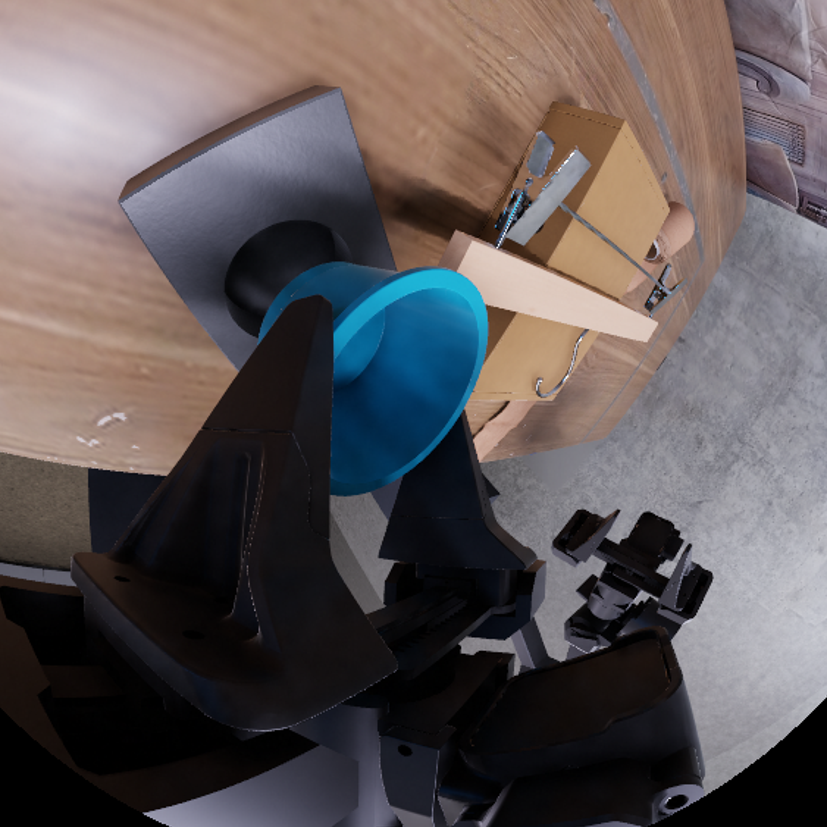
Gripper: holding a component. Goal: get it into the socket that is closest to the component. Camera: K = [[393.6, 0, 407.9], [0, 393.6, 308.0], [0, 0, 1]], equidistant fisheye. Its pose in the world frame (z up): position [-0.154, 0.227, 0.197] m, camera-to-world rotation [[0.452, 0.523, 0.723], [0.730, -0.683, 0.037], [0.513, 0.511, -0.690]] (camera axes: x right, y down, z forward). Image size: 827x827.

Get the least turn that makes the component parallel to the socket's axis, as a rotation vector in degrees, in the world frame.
[13, -2, 0]
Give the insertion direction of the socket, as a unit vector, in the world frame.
[0.00, 0.00, -1.00]
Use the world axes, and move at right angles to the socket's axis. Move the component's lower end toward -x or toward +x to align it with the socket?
+x
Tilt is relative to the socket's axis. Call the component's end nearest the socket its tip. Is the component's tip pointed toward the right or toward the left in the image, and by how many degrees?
Toward the left, 13°
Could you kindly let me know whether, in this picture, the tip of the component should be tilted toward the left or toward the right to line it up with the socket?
The tip should be tilted toward the right.
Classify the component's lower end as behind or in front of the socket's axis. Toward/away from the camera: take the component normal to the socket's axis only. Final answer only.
In front
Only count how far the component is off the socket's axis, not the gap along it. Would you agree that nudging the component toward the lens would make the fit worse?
Yes
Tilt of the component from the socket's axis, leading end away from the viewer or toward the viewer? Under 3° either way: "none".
none
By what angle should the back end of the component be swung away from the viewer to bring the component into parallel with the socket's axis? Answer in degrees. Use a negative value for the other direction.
+1
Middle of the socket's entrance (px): [291, 285]
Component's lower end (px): [326, 335]
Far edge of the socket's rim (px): [319, 329]
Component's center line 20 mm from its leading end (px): [360, 360]
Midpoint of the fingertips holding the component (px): [388, 354]
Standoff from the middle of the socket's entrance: 49.4 mm
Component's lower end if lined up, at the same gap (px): [330, 347]
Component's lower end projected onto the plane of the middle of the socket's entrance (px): [288, 273]
